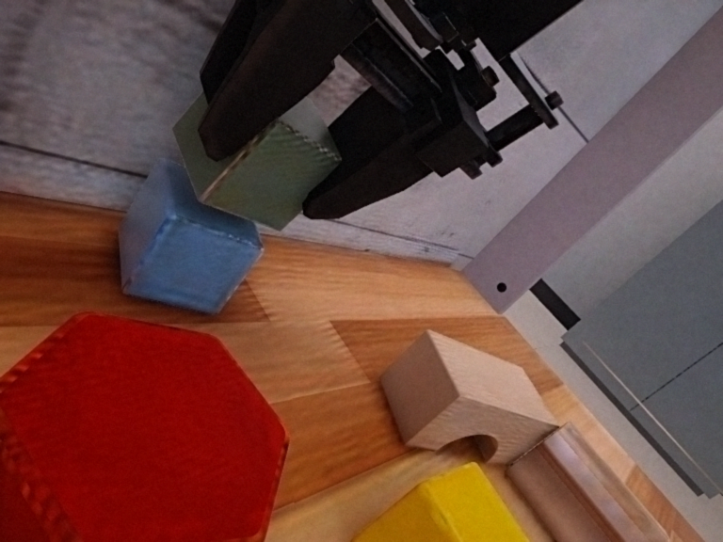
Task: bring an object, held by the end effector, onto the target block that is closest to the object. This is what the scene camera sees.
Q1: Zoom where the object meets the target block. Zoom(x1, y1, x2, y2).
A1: zoom(70, 30, 370, 330)
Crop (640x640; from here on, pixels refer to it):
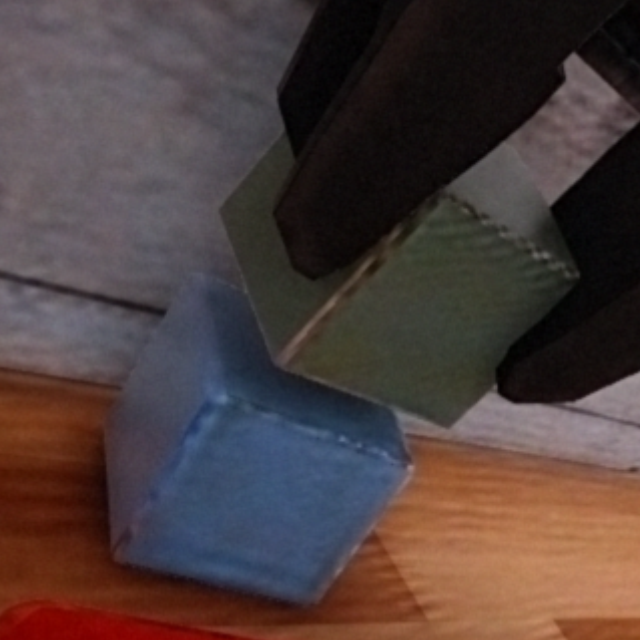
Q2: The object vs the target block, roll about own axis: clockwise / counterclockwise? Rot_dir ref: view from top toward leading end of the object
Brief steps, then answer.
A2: Across its leading end, its midline runs from (241, 283) to (414, 358)
Matched to the target block, that would run from (237, 267) to (420, 372)
So it's rolled about 12° counterclockwise
So: Counterclockwise
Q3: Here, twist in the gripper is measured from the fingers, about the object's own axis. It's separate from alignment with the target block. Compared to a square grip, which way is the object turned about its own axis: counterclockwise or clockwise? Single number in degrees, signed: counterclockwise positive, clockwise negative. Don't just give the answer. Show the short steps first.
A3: Across its leading end, its midline runs from (241, 283) to (414, 358)
Square in the fingers, that would run from (237, 267) to (420, 372)
So it's rolled about 12° counterclockwise
So: 12
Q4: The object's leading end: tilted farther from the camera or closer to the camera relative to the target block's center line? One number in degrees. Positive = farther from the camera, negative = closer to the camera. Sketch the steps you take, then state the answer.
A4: If it were straight, the object would be seen about 66° from end-on
It's seen about 65° from end-on
Its top leans 66 - 65 = 1° closer to the camera, so its leading end points farther from the camera
So: 1
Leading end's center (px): (335, 323)
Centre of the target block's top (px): (306, 366)
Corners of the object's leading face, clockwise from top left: (212, 205), (382, 288), (449, 433), (273, 370)
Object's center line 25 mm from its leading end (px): (460, 192)
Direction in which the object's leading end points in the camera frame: [-0.72, 0.60, 0.35]
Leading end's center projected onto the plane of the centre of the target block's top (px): (307, 366)
